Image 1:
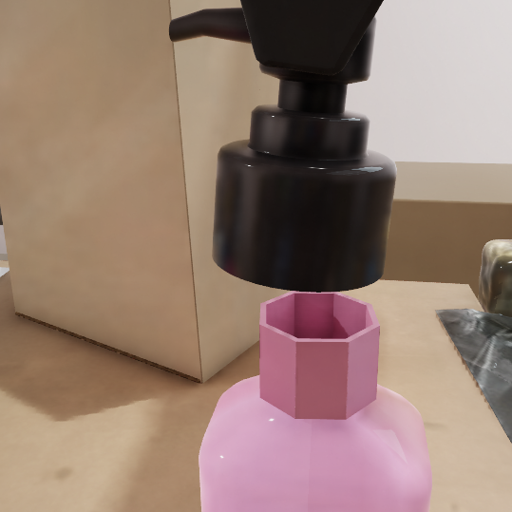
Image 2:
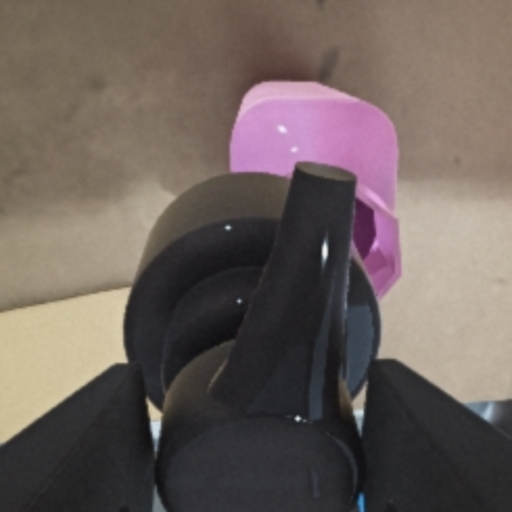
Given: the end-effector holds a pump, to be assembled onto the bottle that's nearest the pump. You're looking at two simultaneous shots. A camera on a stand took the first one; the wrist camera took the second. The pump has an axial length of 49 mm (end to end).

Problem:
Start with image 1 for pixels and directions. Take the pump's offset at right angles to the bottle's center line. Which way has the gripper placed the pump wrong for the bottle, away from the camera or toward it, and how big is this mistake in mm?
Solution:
Toward the camera, 15.5 mm.
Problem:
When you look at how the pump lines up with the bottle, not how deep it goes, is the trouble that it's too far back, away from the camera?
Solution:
No
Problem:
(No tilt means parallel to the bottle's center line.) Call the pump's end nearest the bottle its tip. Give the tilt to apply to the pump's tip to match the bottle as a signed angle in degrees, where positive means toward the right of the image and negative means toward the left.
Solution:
+4°
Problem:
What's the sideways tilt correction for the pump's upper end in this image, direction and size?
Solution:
Left, 4°
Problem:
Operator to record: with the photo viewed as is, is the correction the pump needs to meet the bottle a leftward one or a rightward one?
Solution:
Rightward
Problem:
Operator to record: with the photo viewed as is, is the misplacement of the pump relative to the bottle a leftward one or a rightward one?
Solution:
Leftward
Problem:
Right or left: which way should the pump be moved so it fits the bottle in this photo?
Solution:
right
